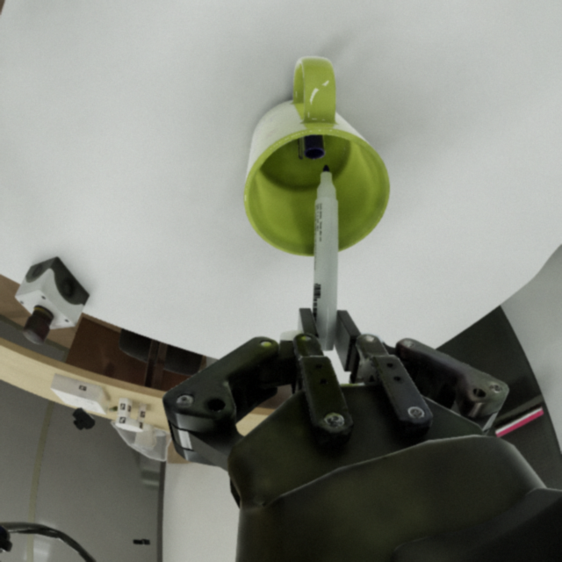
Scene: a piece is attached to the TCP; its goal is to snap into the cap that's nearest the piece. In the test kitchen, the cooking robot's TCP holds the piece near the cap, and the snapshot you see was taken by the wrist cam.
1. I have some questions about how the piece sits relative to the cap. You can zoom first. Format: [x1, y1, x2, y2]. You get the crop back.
[280, 110, 380, 210]
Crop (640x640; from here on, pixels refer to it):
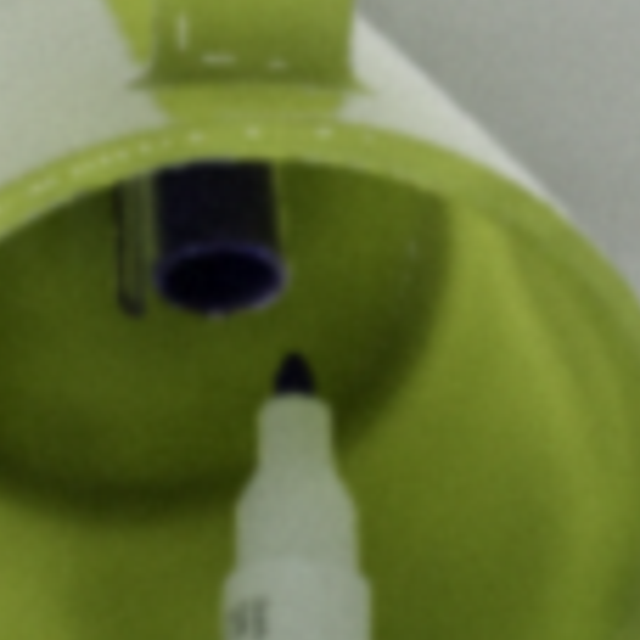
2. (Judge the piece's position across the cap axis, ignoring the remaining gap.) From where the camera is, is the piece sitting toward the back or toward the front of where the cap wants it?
front
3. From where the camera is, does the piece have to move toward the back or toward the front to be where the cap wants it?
back
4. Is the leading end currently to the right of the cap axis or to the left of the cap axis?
right
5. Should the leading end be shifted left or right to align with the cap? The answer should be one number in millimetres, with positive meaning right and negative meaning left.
-7.2
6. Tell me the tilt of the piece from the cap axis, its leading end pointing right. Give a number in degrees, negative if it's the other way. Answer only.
3.8
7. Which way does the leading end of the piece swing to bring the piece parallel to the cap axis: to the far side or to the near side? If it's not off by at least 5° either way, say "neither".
neither
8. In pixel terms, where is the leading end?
(293, 353)
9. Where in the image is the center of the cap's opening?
(220, 282)
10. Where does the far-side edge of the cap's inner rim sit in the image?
(224, 313)
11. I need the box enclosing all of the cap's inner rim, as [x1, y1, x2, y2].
[161, 250, 280, 313]
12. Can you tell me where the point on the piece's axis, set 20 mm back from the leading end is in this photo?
(296, 515)
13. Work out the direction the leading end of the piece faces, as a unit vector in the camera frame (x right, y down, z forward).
[0.05, -0.99, 0.14]
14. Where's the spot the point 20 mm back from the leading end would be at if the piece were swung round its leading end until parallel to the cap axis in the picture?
(308, 516)
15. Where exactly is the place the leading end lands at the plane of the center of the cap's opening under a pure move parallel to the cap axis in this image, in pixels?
(285, 269)
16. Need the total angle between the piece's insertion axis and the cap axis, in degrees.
3.9°
